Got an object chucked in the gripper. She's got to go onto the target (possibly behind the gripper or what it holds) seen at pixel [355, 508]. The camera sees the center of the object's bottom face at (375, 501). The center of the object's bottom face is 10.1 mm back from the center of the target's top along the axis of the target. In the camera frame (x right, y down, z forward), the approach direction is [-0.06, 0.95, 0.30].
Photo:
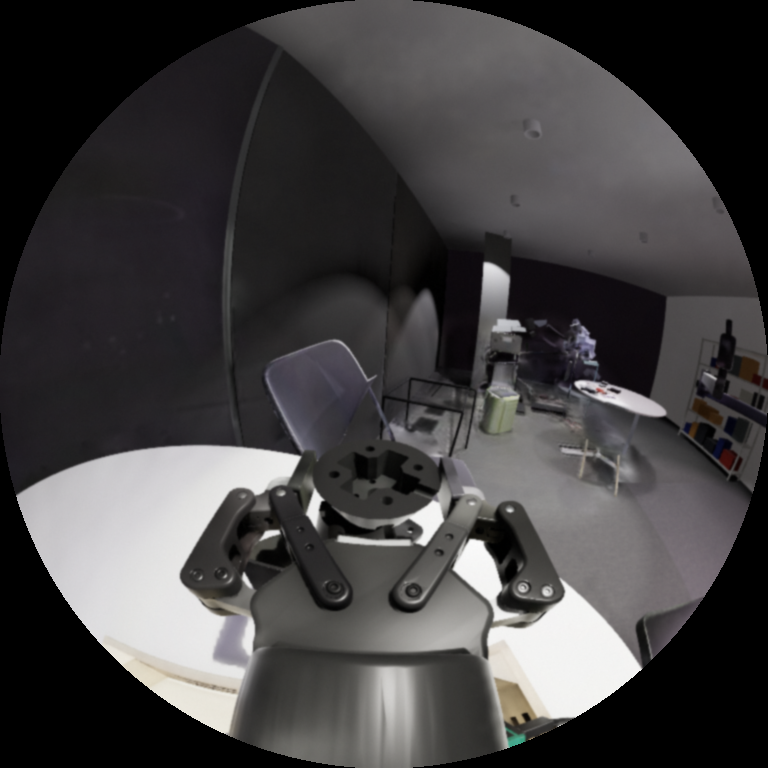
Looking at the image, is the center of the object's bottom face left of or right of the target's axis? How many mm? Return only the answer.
Right, 13.2 mm
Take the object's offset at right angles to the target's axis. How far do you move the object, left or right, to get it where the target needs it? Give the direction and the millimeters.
13.2 mm left
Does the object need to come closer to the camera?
No.
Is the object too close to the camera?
Yes.
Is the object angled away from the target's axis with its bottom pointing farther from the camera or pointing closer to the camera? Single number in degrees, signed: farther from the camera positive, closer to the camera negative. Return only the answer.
+1
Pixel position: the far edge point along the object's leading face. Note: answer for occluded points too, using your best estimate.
(375, 478)
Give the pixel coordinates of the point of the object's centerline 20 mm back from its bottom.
(377, 477)
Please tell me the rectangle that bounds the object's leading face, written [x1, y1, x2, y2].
[337, 478, 414, 530]
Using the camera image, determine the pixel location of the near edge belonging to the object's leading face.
(376, 530)
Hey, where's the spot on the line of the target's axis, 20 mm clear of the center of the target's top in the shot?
(355, 485)
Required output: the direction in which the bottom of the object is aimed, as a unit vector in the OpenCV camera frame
[-0.05, 0.95, 0.32]
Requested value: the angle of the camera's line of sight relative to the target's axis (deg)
46°
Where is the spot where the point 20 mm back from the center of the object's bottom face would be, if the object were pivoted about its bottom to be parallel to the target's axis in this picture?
(377, 477)
